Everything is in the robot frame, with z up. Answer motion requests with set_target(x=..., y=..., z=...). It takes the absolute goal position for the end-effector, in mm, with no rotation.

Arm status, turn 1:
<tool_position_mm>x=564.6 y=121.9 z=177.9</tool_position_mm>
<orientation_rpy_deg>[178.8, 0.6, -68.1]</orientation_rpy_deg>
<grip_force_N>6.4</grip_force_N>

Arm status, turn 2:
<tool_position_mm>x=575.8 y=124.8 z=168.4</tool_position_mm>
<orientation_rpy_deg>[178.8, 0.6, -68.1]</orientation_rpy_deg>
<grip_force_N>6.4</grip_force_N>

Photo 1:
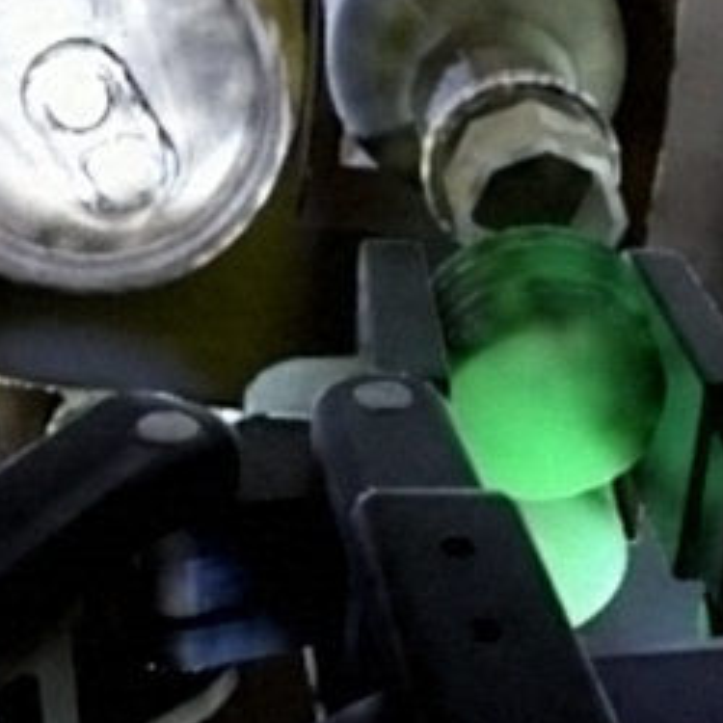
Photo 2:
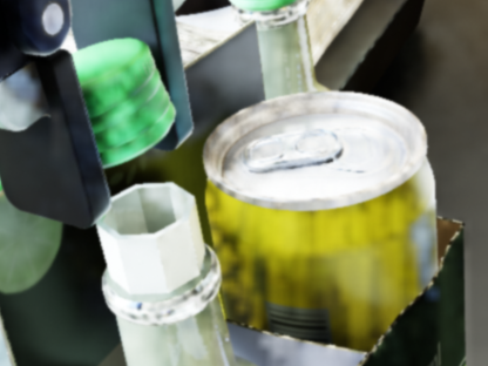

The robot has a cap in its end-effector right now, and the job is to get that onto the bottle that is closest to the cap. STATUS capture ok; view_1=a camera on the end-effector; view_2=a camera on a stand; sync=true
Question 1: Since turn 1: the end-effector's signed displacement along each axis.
x=11.2 y=2.9 z=-9.5
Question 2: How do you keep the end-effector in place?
set_target(x=575.8, y=124.8, z=168.4)
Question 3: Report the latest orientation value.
[178.8, 0.6, -68.1]
